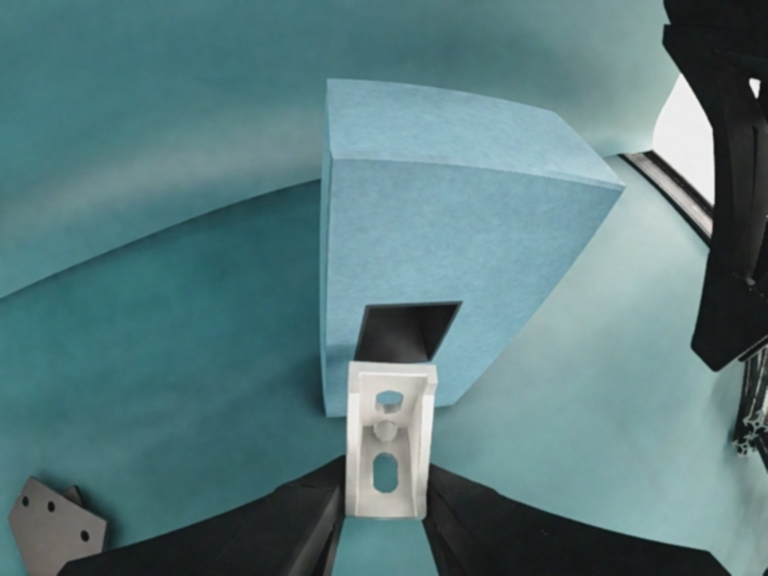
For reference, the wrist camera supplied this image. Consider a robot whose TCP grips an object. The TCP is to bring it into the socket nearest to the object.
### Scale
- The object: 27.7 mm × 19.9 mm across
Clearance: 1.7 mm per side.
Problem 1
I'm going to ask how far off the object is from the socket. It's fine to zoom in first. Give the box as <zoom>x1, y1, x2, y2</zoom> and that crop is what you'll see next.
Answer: <zoom>160, 246, 490, 576</zoom>
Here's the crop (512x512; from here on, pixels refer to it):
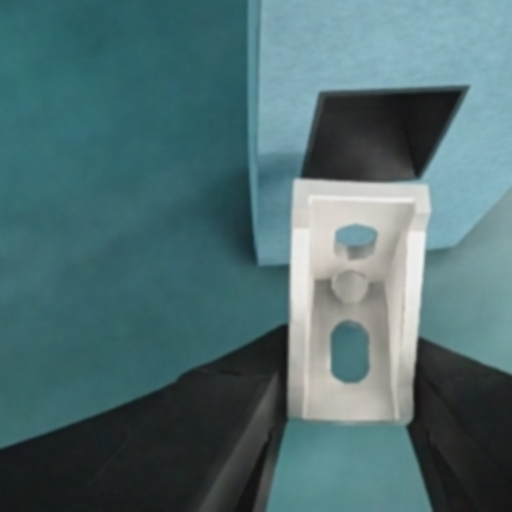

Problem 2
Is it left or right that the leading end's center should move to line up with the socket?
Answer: right

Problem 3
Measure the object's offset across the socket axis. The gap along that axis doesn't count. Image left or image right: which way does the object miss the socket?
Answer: Image left

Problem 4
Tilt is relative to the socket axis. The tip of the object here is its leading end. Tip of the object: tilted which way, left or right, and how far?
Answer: 7° to the right

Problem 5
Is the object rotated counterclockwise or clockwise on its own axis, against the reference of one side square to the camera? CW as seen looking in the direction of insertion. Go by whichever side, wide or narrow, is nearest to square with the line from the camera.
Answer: clockwise

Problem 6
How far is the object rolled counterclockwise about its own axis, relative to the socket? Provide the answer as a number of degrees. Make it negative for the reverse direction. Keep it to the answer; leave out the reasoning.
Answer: 4

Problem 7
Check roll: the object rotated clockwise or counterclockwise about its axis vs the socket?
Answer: counterclockwise

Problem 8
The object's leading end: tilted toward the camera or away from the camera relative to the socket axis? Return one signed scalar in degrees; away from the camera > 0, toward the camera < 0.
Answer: 13

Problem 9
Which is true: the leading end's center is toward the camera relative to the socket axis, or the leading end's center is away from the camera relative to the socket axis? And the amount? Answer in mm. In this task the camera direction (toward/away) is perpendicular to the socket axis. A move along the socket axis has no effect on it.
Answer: 2.0 mm toward

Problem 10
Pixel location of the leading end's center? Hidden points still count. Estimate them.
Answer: (353, 233)

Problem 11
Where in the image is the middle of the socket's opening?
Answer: (376, 144)

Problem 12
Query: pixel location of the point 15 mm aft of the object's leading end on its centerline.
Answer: (354, 321)

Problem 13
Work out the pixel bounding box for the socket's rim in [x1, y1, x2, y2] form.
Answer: [303, 90, 466, 186]

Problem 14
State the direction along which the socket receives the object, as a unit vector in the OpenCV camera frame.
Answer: [-0.15, -0.79, 0.59]

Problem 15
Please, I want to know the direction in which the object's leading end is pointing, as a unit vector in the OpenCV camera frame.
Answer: [0.00, -0.65, 0.76]

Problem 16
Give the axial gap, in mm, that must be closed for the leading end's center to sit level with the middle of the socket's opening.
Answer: 16.1 mm

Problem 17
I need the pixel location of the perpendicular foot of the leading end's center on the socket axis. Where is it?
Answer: (393, 230)

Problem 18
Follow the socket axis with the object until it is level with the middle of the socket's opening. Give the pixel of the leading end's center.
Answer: (339, 145)
